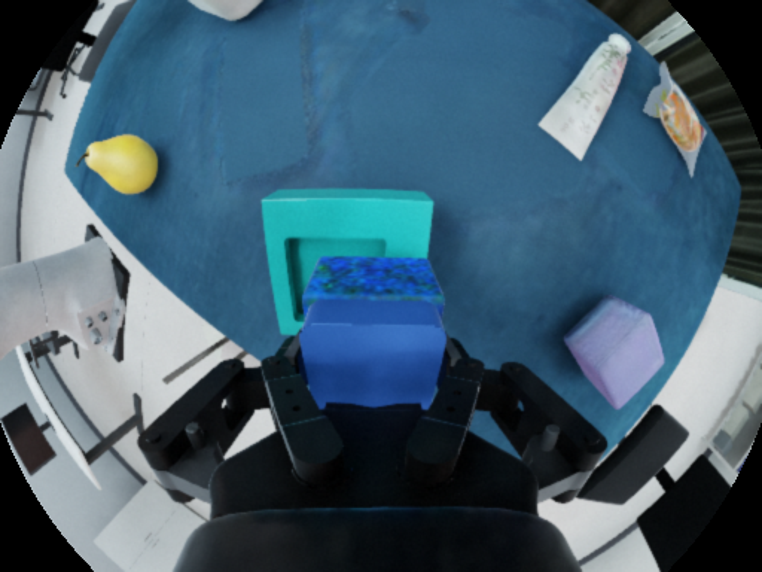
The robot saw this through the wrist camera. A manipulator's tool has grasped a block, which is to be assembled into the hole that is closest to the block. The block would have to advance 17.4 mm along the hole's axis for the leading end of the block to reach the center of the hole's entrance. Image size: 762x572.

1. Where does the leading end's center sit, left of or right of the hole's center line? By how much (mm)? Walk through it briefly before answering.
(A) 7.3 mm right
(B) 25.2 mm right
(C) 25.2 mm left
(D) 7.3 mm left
Leading end at (372, 304), hole at (335, 283)
Gap along the axis ≈ 17.4 mm
Pushed straight in, it lands at (372, 290)
Its miss has a component of 37.5 px right
Scale that way ≈ 1.49 px/mm
Offset = 37.5 / 1.49 = 25.2 mm
Answer: B
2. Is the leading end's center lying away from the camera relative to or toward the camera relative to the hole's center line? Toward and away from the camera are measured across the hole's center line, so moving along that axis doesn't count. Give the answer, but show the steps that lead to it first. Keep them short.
Leading end at (372, 304), hole at (335, 283)
Gap along the axis ≈ 17.4 mm
Pushed straight in, it lands at (372, 290)
Its miss has a component of 3.1 px away from the camera
Scale that way ≈ 1.3 px/mm
Offset = 3.1 / 1.3 = 2.4 mm
Answer: away
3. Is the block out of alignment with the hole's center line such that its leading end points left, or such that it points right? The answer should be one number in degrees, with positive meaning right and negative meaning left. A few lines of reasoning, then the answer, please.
Leading end at (372, 304)
50 mm back along its center line: (372, 361)
If it were straight, that would be at (373, 362)
The difference has a component of 1.6 px left
At about 2.1 px/mm, that's 1.6 / 2.1 = 0.8 mm
Its rear end leans asin(0.8 / 50) = 1° that way, so its leading end points right
Answer: 1
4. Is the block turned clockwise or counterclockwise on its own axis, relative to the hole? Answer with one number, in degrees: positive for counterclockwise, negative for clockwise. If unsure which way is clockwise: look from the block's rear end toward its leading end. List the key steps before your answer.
Across its leading end, its midline runs from (321, 303) to (424, 305)
Matched to the hole, that would run from (321, 303) to (424, 306)
So it's rolled about 1° counterclockwise
Answer: 1
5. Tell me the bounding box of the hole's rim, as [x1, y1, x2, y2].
[283, 237, 387, 324]
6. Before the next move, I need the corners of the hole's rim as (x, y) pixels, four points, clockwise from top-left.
(283, 237), (387, 238), (382, 324), (294, 321)
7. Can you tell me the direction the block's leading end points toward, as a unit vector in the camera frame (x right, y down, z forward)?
[-0.02, -0.48, 0.88]
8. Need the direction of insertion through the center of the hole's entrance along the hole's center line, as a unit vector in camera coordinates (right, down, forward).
[-0.03, -0.49, 0.87]
